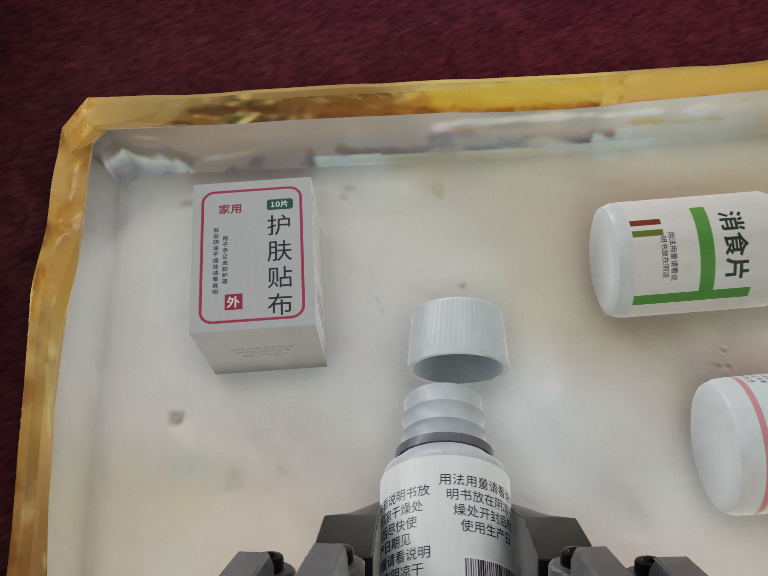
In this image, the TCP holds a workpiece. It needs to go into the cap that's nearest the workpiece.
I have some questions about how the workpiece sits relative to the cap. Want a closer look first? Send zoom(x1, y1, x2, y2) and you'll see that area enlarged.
zoom(300, 226, 650, 576)
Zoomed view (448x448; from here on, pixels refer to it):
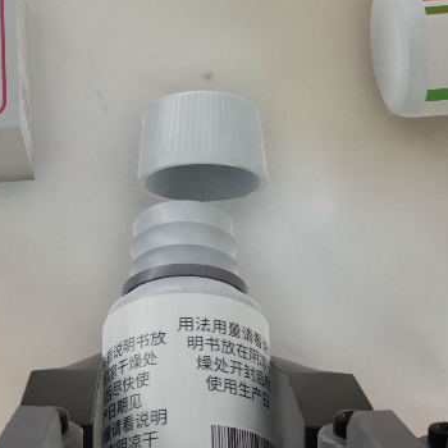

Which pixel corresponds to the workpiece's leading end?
(182, 226)

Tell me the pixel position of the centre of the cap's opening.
(202, 183)

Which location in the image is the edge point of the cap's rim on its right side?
(261, 183)

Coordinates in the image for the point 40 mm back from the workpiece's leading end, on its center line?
(187, 406)

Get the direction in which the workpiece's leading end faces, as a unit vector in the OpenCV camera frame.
[0.02, -0.79, 0.62]

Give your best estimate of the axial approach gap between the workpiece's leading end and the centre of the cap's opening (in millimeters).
10 mm

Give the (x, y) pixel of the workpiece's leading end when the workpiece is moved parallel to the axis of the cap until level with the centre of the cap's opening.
(182, 183)

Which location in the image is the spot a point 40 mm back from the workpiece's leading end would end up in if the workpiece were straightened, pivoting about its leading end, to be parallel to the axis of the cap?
(184, 419)

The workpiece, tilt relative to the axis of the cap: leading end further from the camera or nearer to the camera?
Further

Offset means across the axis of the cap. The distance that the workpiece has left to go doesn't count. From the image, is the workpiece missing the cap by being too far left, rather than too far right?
Yes

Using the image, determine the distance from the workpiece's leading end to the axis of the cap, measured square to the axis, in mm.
4 mm
